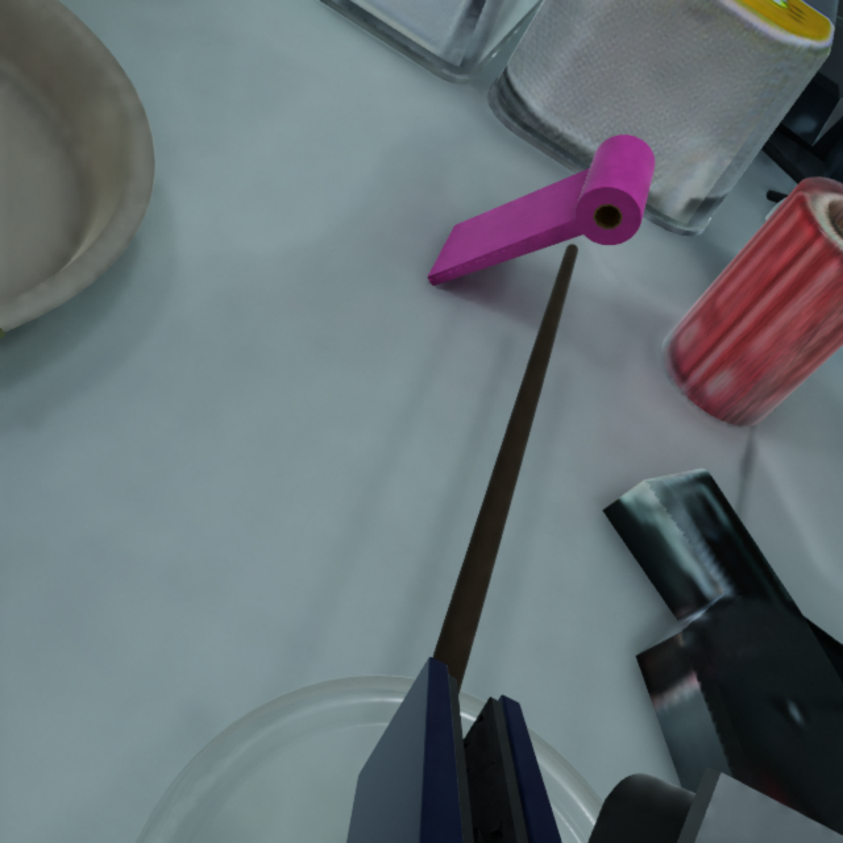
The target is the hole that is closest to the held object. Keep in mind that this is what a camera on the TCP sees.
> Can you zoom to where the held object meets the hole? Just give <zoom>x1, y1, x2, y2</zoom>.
<zoom>510, 180, 650, 320</zoom>
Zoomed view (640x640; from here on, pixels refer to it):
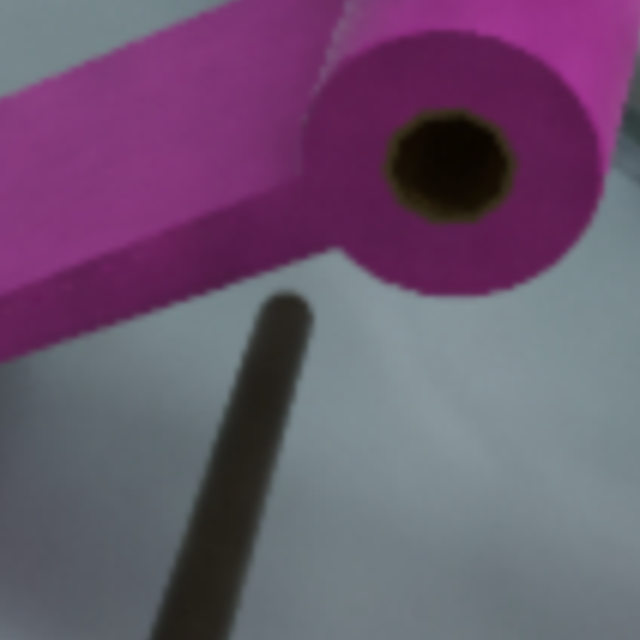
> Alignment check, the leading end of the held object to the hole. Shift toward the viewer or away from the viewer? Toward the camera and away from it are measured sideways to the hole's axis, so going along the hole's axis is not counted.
toward
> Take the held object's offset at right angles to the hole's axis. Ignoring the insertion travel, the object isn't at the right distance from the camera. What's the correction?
Bring it closer to the camera.
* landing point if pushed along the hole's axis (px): (316, 227)
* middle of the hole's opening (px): (449, 166)
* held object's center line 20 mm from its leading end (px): (244, 458)
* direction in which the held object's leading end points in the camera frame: [0.26, -0.64, 0.72]
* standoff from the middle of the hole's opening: 11.2 mm
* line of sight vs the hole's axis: 30 degrees
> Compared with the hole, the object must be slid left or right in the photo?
Right
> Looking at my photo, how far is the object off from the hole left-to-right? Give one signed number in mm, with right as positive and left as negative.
-7.7 mm
